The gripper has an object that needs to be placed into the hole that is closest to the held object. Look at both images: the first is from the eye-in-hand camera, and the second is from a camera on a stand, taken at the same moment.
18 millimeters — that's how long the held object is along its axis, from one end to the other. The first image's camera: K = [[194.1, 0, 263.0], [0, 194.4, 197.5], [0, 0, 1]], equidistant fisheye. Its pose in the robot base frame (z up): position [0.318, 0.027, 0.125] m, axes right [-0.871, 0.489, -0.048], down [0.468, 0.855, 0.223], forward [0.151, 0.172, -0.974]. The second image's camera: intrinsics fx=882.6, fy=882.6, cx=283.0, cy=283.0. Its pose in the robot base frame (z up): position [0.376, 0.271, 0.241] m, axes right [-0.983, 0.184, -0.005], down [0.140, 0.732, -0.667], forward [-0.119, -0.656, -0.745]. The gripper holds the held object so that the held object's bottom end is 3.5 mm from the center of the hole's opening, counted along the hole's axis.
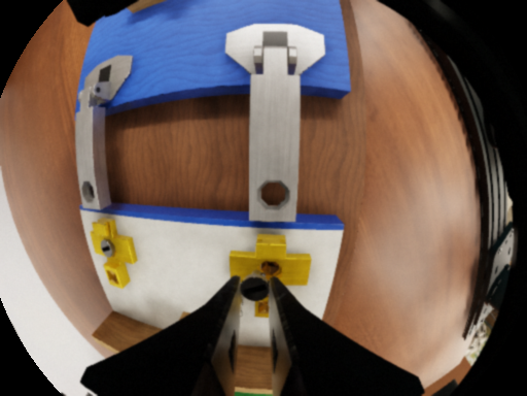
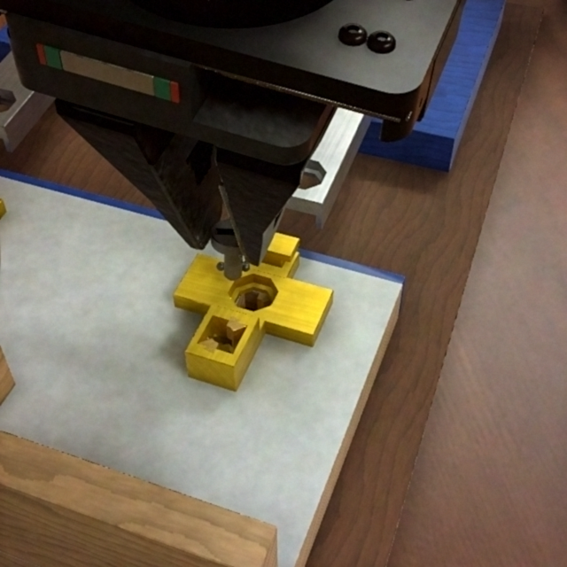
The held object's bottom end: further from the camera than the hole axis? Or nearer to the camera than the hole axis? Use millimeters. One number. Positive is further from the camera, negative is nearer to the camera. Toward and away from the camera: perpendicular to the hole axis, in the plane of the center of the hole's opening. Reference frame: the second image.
3.8
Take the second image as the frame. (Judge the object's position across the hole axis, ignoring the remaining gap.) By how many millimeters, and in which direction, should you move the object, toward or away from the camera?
3.8 mm toward the camera
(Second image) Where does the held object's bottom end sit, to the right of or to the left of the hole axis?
Left
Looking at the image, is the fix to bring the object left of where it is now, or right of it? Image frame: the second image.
The fix is to bring it right.
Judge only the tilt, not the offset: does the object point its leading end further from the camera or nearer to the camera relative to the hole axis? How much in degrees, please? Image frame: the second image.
Nearer, 7°
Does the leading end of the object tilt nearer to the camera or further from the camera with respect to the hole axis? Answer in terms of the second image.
Nearer
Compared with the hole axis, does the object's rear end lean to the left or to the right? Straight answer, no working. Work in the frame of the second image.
Right
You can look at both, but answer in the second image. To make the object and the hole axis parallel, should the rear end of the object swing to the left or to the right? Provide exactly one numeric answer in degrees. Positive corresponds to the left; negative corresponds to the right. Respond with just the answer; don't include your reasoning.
4
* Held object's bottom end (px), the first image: (256, 273)
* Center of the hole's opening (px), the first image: (269, 272)
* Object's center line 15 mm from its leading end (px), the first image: (255, 286)
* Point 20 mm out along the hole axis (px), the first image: (268, 293)
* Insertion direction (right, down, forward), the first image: [0.05, -0.22, 0.97]
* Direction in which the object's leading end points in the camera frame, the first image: [0.03, -0.08, 1.00]
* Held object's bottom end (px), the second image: (232, 277)
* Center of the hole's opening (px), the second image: (253, 292)
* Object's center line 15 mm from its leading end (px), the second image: (234, 240)
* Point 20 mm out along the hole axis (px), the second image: (251, 248)
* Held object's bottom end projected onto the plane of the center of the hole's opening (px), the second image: (233, 284)
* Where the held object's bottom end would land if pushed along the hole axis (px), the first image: (257, 270)
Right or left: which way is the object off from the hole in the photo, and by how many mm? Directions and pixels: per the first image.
Left, 7.3 mm
